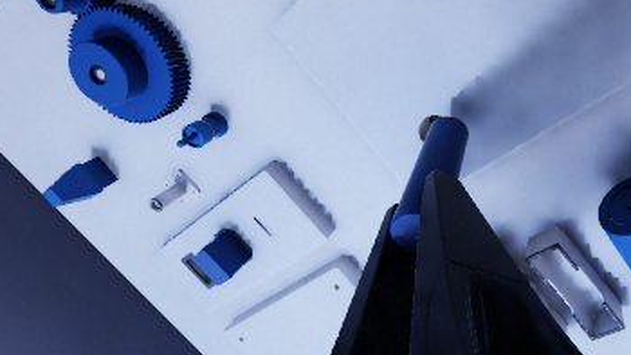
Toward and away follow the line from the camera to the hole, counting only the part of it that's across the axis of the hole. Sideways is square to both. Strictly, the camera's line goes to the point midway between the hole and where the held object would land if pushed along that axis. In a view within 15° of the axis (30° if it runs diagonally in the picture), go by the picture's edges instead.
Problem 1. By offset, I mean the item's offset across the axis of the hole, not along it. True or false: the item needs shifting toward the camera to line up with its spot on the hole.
False

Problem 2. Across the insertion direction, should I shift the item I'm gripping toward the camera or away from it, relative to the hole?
I should shift it away from the camera.

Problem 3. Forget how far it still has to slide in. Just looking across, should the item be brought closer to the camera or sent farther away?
farther away

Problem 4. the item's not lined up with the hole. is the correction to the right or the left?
to the left

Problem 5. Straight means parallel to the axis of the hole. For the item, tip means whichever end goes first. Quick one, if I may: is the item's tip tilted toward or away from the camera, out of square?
Toward

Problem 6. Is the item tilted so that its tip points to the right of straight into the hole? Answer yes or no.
no

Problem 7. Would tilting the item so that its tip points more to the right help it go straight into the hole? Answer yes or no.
yes
